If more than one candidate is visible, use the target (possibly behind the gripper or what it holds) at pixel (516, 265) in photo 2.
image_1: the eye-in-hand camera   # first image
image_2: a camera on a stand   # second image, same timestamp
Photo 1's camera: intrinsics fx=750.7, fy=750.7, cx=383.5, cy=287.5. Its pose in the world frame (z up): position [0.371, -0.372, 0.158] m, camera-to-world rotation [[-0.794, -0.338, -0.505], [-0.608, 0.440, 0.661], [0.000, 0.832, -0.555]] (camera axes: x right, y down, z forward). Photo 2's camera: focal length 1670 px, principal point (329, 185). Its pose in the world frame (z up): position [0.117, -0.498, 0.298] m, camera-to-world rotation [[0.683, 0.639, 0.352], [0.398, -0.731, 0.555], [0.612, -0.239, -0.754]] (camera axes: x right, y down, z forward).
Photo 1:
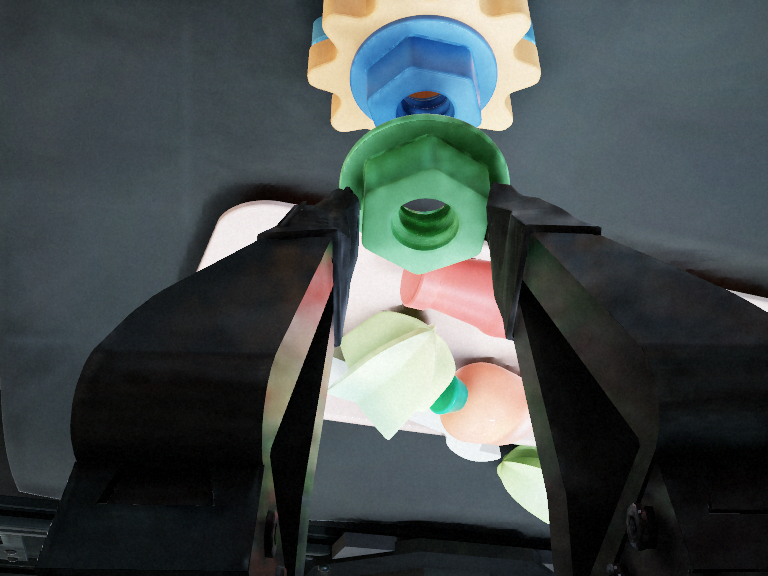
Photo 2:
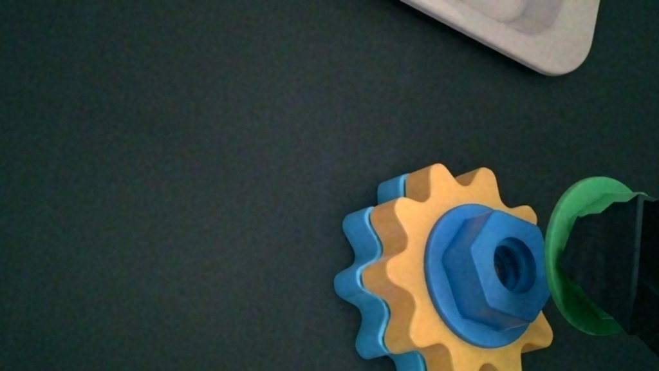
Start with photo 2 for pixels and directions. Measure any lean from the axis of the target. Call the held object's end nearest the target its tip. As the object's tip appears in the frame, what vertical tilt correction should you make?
Tip tilted down

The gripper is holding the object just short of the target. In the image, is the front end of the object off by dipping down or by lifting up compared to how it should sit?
up
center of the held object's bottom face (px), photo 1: (423, 185)
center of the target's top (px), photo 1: (425, 114)
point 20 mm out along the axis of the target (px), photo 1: (428, 181)
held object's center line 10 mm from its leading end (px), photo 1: (424, 217)
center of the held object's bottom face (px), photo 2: (596, 255)
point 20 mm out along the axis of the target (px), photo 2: (579, 247)
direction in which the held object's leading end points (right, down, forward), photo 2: [-0.64, 0.04, 0.77]
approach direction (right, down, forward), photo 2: [-0.61, 0.24, 0.75]
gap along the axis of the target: 23.6 mm
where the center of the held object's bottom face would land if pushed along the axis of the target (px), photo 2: (520, 277)
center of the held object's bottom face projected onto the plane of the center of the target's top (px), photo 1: (420, 105)

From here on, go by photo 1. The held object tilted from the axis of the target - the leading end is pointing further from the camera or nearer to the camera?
further

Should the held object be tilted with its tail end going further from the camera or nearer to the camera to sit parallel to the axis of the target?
further
